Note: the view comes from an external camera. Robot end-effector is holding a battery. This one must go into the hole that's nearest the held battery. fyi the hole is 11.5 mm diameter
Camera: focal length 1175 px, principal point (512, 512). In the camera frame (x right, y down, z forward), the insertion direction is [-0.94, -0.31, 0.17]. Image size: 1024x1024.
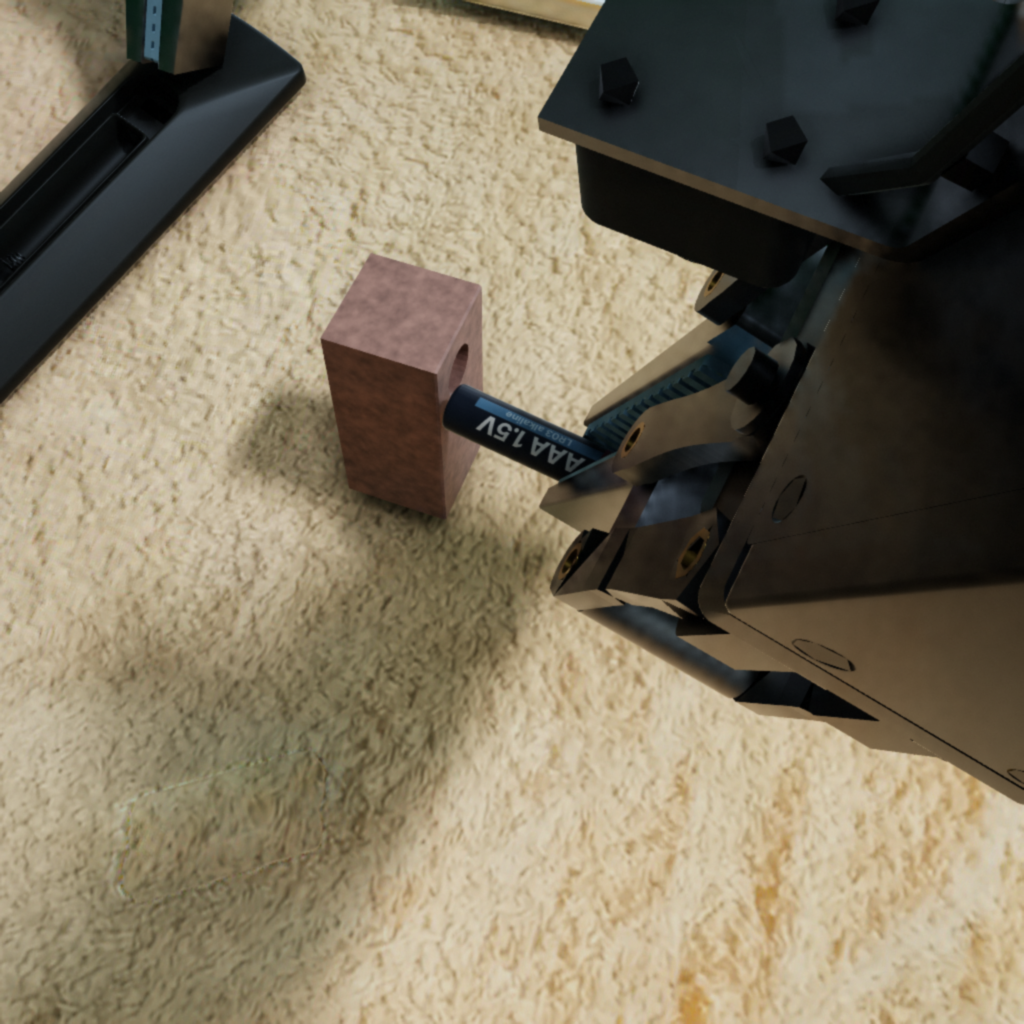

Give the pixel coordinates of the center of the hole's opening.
(458, 369)
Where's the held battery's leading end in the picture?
(452, 405)
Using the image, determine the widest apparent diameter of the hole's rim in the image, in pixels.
54 px
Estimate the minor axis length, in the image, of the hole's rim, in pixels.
13 px
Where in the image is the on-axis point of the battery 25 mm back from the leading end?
(558, 453)
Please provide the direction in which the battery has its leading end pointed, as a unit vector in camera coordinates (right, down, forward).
[-0.88, -0.42, 0.20]
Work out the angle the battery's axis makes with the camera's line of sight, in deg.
73°
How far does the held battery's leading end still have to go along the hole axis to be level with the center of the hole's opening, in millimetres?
2.9 mm
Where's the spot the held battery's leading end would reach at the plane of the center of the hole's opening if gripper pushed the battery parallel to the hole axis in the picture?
(439, 401)
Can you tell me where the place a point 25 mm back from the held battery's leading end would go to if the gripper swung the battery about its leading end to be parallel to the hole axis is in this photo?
(565, 440)
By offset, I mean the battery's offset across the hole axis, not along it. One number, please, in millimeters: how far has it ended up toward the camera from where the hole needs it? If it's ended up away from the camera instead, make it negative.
+7.7 mm
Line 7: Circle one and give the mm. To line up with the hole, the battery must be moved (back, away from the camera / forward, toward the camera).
Back, away from the camera, 7.7 mm
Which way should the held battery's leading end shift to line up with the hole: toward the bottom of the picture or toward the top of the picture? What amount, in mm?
up, 7.6 mm
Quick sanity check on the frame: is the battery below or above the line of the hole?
Below
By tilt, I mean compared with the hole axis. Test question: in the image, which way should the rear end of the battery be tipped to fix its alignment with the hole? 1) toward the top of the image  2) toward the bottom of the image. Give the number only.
1
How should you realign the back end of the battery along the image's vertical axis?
Tilt it up
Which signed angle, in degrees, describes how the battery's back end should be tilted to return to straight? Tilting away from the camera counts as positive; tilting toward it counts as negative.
+3°
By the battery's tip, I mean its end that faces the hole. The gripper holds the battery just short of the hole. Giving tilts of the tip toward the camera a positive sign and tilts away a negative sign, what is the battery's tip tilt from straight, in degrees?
-3°
